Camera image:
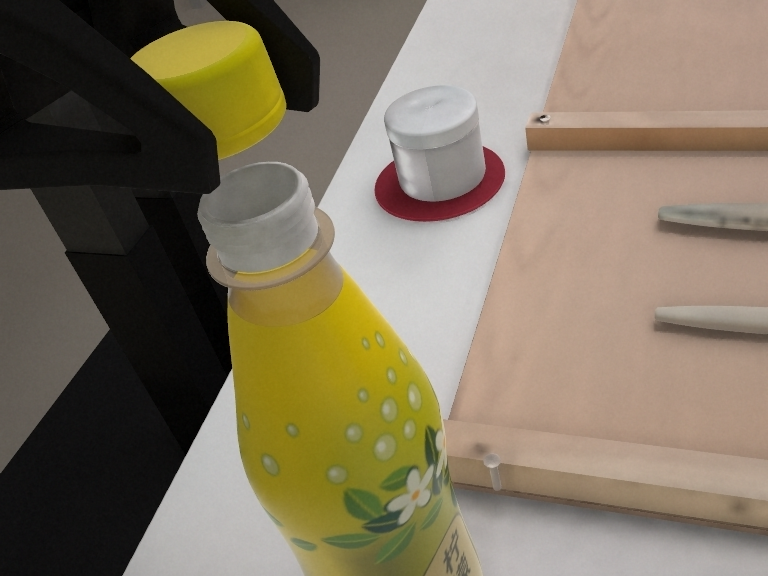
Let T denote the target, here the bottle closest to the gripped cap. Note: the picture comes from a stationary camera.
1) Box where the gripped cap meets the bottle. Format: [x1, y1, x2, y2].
[90, 10, 360, 280]
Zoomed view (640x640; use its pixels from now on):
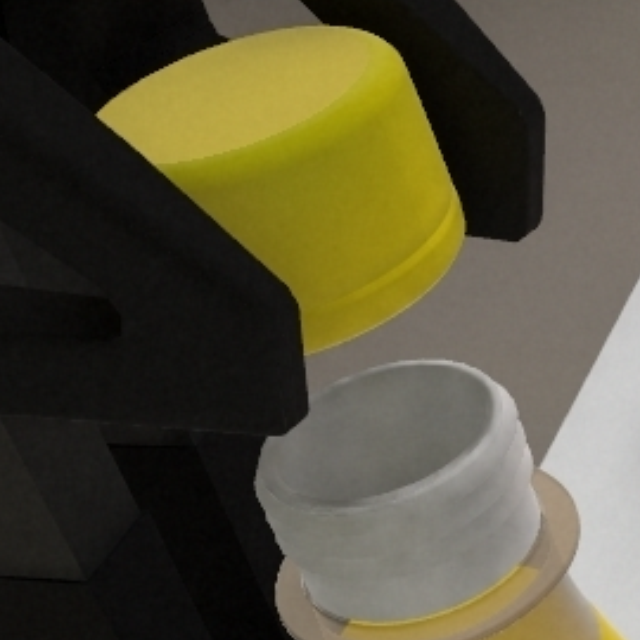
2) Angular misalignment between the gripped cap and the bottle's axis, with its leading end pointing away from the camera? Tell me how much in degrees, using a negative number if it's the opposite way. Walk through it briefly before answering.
Leading end at x=303, y=276
10 mm back along its center line: x=264, y=177
If it were straight, that would be at x=265, y=178
The difference has a component of 1.5 px away from the camera
At about 4.79 px/mm, that's 1.5 / 4.79 = 0.3 mm
Its back end leans asin(0.3 / 10) = 2° that way, so its leading end points toward the camera
Final answer: -2
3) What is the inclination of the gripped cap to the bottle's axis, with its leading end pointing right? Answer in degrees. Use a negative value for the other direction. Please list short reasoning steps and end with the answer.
Leading end at x=303, y=276
10 mm back along its center line: x=264, y=177
If it were straight, that would be at x=265, y=178
The difference has a component of 1.0 px left
At about 11.5 px/mm, that's 1.0 / 11.5 = 0.1 mm
Its back end leans asin(0.1 / 10) = 1° that way, so its leading end points right
Final answer: 1
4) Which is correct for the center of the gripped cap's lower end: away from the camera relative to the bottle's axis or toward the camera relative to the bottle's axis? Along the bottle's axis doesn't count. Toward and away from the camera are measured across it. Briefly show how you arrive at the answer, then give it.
Leading end at x=303, y=276, bottle at x=380, y=431
Gap along the axis ≈ 19.3 mm
Pushed straight on, it lands at x=370, y=447
Its miss has a component of 11.3 px toward the camera
Scale that way ≈ 5.42 px/mm
Offset = 11.3 / 5.42 = 2.1 mm
Final answer: toward
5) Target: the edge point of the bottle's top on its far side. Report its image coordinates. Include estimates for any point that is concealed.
x=355, y=370
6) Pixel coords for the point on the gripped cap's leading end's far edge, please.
x=279, y=211
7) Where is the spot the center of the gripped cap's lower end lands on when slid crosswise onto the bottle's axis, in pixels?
x=315, y=261
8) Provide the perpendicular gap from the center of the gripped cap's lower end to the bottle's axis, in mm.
2.5 mm
